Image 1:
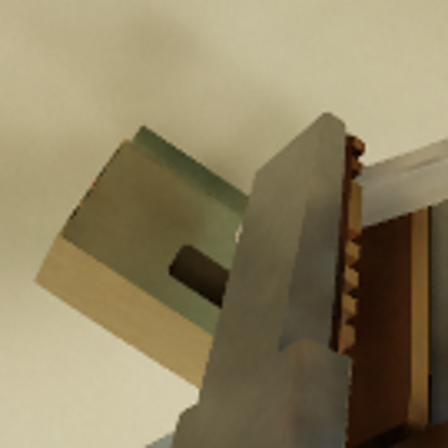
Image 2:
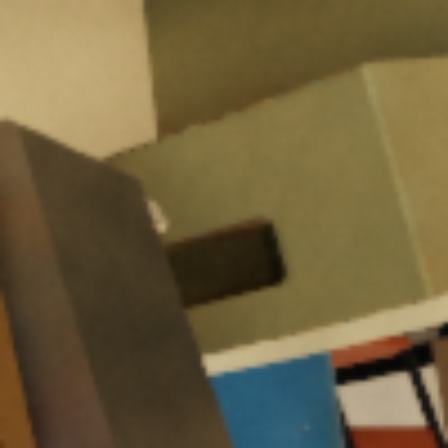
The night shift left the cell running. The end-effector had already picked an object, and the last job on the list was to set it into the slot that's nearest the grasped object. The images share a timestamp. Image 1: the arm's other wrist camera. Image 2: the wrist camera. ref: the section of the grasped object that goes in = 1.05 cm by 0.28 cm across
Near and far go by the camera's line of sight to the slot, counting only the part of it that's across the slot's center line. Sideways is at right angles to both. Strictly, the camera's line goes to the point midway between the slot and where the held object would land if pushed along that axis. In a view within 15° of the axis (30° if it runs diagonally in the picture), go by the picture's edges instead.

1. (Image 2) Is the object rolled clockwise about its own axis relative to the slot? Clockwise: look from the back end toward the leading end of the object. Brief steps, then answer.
Across its leading end, its midline runs from [143, 211] to [158, 236]
Matched to the slot, that would run from [147, 209] to [155, 238]
So it's rolled about 18° anticlockwise
So: no
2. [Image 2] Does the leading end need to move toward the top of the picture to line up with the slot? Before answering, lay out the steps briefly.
Leading end at [151, 223], slot at [219, 264]
Gap along the axis ≈ 9.1 mm
Pushed straight in, it lands at [208, 213]
Its miss has a component of 51.8 px toward the top of the picture
Scale that way ≈ 9.99 px/mm
Offset = 51.8 / 9.99 = 5.2 mm
So: no
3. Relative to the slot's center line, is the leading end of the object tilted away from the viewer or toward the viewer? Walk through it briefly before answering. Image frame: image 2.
If it were straight, the object would be seen about 39° from end-on
It's seen about 27° from end-on
Its back end leans 39 - 27 = 12° toward the viewer, so its leading end points away from the viewer
So: away
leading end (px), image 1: [243, 241]
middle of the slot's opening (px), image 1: [210, 280]
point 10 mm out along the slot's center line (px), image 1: [229, 263]
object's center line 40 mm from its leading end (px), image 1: [392, 188]
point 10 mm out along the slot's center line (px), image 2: [156, 278]
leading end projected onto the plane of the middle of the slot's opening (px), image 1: [225, 257]
